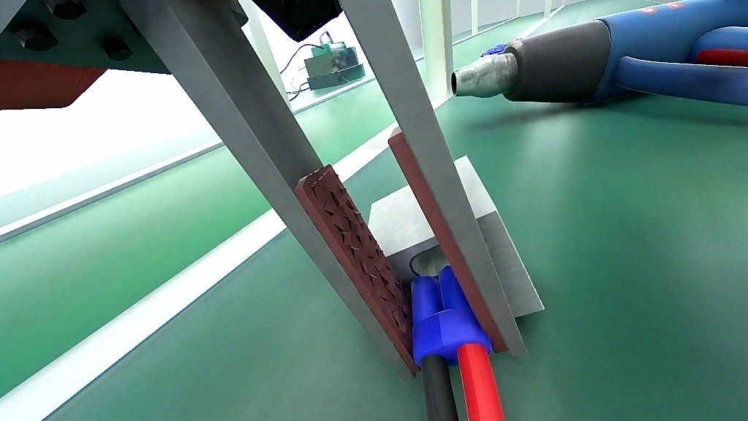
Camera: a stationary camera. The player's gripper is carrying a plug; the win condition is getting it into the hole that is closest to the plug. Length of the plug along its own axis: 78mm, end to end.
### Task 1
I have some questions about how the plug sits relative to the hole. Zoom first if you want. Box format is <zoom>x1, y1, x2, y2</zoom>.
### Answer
<zoom>350, 161, 610, 421</zoom>
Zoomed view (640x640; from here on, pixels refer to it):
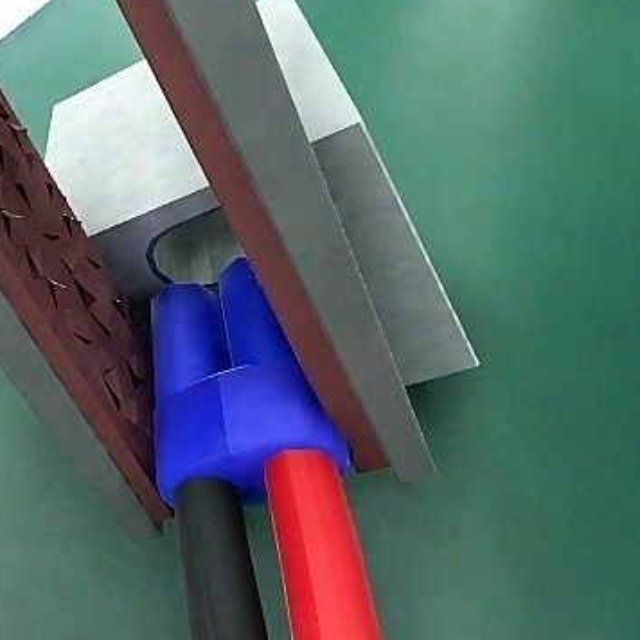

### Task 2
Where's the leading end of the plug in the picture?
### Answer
x=218, y=291

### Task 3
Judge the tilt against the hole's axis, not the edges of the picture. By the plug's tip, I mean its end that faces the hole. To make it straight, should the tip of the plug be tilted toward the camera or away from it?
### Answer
The tip should be tilted 3° toward the camera.

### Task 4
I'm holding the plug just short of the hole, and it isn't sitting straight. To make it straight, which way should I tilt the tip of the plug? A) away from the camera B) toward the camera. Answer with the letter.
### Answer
B

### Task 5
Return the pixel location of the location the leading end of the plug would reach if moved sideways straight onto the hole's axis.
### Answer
x=233, y=250

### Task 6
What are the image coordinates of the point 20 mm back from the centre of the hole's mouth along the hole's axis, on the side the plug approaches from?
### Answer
x=261, y=390

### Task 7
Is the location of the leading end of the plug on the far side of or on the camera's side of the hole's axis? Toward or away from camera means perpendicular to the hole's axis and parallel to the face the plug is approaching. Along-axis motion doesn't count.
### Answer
far side

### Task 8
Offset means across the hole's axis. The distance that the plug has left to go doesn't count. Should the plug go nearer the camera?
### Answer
Yes

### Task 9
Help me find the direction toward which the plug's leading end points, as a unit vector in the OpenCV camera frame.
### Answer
[0.08, -0.50, 0.86]

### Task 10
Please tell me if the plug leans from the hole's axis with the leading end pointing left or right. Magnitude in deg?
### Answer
left, 1 deg

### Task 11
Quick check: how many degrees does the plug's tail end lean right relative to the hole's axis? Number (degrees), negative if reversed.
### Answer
1

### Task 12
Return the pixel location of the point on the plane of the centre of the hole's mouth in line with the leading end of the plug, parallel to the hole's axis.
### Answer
x=216, y=283

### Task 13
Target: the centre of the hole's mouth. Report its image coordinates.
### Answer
x=231, y=242

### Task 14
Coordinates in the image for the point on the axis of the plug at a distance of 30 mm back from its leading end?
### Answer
x=262, y=547

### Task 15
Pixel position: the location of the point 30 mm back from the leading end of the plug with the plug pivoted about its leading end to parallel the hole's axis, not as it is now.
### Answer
x=261, y=557
